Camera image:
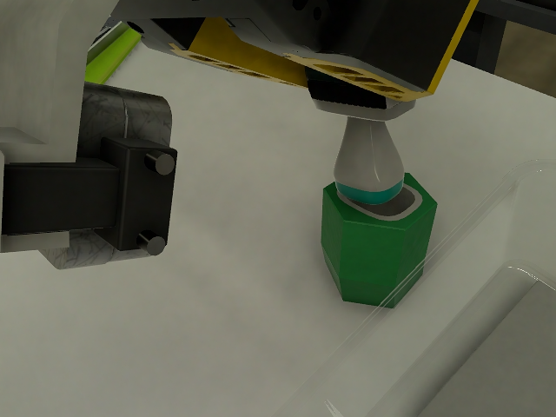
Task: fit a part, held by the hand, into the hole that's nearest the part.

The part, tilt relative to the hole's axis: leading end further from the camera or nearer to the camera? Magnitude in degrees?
nearer, 5.0°

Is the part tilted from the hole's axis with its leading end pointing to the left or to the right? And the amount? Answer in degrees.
right, 8.7°

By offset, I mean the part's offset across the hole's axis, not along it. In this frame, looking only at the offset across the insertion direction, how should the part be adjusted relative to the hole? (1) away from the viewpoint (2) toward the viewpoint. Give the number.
1
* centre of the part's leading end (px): [369, 194]
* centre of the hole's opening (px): [378, 194]
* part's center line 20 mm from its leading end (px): [366, 151]
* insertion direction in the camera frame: [0.03, 0.80, 0.60]
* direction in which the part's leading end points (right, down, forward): [0.15, 0.85, 0.50]
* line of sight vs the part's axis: 60.6°
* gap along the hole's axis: 2.2 mm
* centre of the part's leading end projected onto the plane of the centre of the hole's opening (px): [368, 198]
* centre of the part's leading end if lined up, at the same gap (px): [379, 190]
